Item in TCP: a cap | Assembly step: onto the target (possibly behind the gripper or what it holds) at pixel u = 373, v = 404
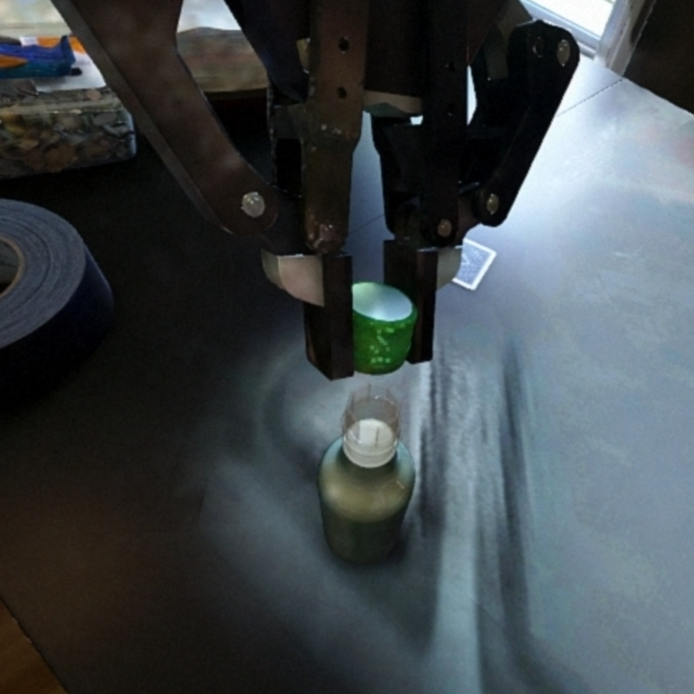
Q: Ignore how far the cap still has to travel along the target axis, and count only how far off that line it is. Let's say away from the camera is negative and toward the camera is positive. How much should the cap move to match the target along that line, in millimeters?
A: +8 mm
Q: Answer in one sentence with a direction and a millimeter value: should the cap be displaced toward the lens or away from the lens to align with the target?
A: It should be displaced 8 mm toward the lens.
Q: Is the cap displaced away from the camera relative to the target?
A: Yes
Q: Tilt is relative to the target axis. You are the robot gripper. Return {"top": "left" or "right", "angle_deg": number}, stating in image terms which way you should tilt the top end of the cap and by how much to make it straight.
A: {"top": "left", "angle_deg": 6}
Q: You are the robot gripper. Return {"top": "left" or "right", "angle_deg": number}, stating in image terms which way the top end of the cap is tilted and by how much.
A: {"top": "right", "angle_deg": 6}
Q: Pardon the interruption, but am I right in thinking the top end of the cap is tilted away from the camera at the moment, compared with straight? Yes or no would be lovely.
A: Yes
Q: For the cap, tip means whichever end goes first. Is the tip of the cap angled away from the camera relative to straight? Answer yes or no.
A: no
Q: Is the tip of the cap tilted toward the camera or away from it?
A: toward
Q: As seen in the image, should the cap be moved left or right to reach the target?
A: Right
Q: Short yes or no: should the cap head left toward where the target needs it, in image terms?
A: No
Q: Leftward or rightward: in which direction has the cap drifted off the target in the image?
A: Leftward
